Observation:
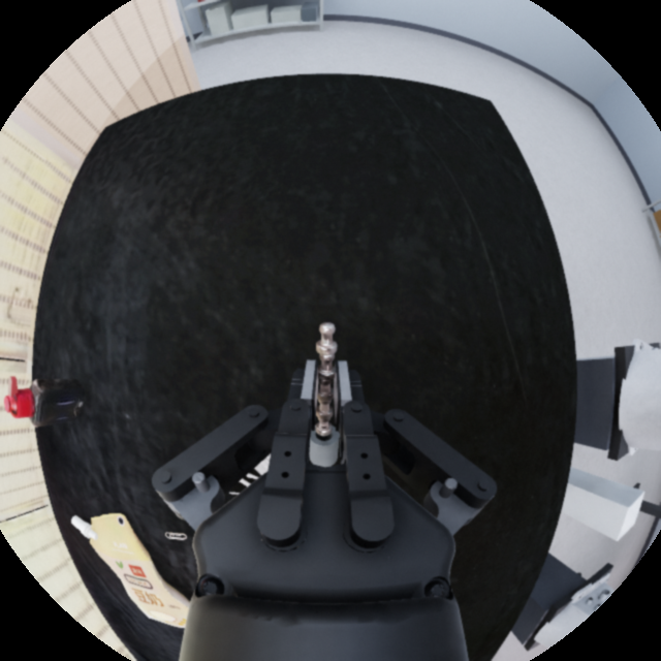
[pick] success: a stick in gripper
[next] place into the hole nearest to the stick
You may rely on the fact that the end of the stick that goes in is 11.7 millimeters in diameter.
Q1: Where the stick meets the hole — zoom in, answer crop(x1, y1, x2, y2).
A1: crop(270, 350, 380, 460)
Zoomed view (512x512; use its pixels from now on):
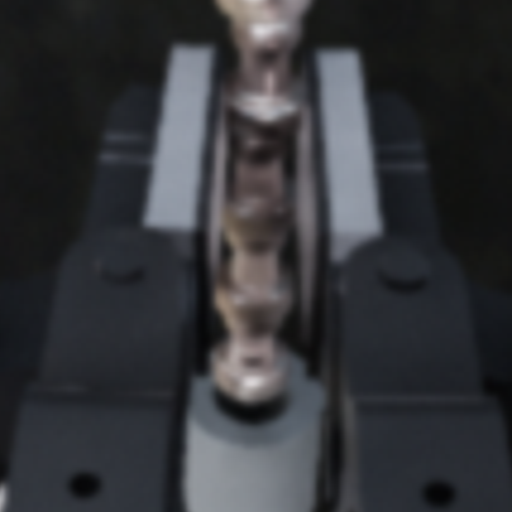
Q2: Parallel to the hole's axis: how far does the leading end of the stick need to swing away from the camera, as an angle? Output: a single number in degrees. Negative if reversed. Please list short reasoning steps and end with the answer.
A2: Leading end at [251, 377]
50 mm back along its center line: [259, 107]
If it were straight, that would be at [258, 111]
The difference has a component of 4.6 px farther from the camera
At about 4.7 px/mm, that's 4.6 / 4.7 = 1.0 mm
Its back end leans asin(1.0 / 50) = 1° that way, so its leading end points closer to the camera
Final answer: 1
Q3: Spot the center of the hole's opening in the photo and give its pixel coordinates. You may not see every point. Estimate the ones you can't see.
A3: [252, 393]
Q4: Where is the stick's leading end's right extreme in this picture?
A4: [289, 378]
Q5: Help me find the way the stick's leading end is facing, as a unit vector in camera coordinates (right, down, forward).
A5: [-0.04, 0.90, 0.43]
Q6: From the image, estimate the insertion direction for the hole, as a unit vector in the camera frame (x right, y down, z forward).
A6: [-0.03, 0.89, 0.45]
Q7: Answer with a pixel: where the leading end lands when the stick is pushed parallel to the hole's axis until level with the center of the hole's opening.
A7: [250, 402]
